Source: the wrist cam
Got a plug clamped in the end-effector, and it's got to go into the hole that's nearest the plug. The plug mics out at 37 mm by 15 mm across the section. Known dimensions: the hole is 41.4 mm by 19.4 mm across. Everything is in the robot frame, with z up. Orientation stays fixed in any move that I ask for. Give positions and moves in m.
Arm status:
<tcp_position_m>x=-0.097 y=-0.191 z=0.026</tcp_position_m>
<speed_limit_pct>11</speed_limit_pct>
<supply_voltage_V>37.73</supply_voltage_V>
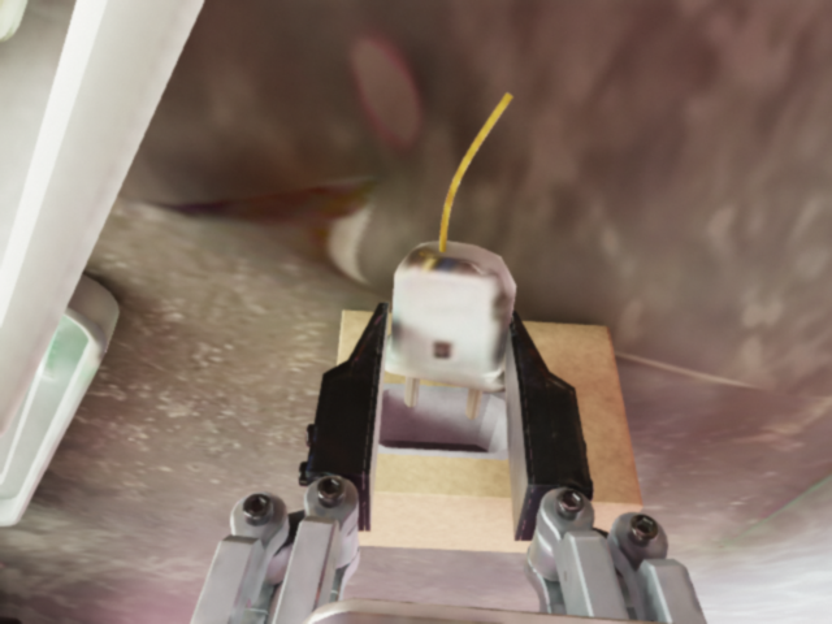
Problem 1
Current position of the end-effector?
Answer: x=-0.097 y=-0.191 z=0.026

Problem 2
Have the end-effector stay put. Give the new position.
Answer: x=-0.097 y=-0.191 z=0.026
